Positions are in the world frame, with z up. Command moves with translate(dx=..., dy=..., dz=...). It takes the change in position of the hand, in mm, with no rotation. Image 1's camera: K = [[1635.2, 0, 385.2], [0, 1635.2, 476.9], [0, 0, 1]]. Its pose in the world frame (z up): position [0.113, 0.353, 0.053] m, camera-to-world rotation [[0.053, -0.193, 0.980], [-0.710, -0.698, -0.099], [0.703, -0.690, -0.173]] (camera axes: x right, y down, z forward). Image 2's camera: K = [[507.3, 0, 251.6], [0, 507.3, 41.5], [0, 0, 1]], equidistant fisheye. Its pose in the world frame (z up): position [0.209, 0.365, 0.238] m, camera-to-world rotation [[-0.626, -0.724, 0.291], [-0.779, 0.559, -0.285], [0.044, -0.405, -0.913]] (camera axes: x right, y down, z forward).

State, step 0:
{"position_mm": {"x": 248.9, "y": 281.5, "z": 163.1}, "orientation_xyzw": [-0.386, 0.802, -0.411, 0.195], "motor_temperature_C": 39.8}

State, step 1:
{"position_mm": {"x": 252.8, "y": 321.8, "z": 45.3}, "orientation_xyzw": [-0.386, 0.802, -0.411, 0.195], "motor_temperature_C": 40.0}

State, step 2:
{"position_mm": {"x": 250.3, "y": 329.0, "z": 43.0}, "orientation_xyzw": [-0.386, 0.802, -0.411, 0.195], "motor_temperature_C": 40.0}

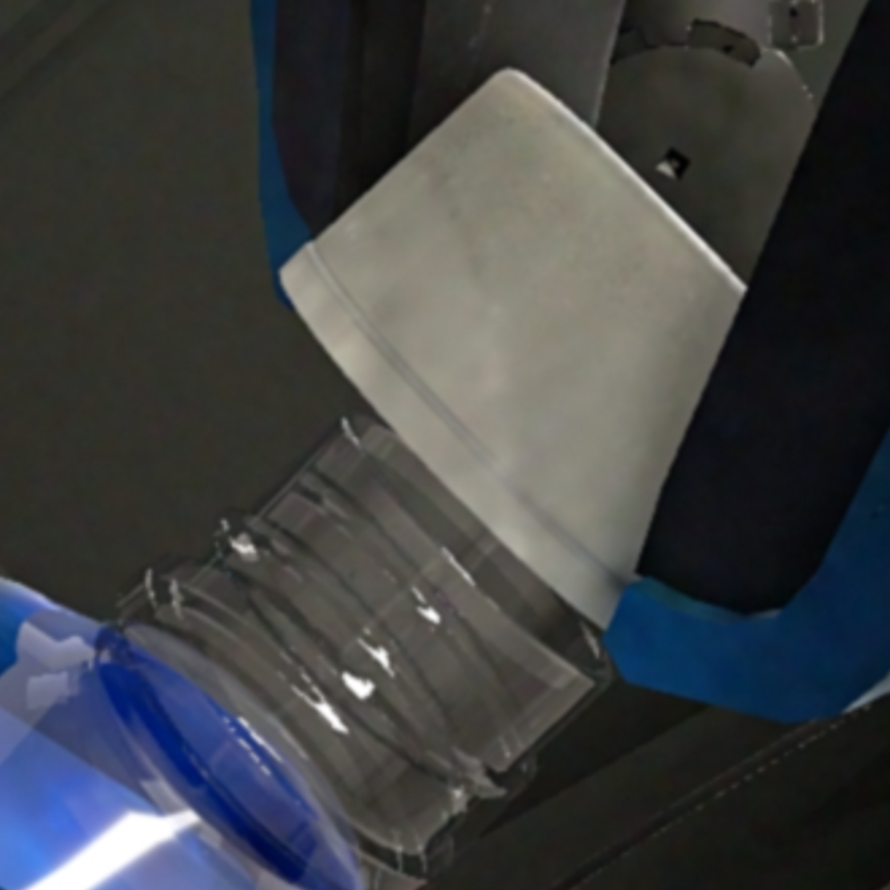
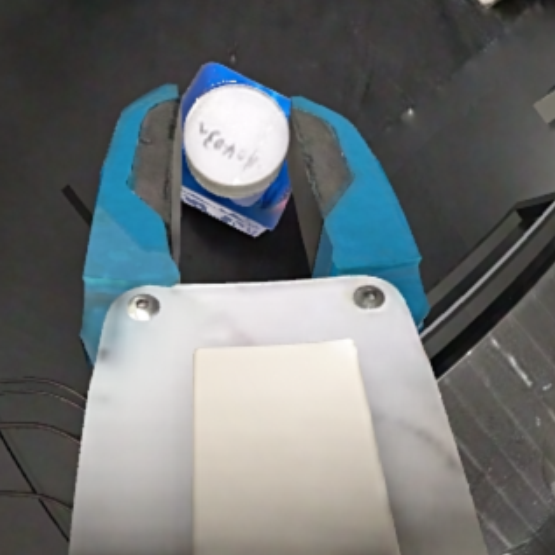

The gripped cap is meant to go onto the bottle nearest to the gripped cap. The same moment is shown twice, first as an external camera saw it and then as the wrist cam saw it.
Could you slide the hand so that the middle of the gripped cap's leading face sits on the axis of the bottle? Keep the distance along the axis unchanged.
translate(dx=13.3, dy=-8.2, dz=0.0)
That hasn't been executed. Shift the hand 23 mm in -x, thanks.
translate(dx=-23.0, dy=0.0, dz=0.0)
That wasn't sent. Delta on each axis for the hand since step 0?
{"x": 1.4, "y": 47.5, "z": -120.1}
